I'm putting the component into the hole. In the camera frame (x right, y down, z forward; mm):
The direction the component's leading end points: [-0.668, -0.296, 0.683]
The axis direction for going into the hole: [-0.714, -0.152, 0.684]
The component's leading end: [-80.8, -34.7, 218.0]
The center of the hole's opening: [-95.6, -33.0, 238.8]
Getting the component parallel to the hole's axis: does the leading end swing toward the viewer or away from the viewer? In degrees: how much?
toward, 2 deg

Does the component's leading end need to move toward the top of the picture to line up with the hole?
no

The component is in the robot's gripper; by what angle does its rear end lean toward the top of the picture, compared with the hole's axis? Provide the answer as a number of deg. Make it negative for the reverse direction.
-9

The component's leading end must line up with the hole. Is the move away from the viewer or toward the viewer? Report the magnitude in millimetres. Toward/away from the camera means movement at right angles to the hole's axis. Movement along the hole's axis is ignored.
away, 5 mm
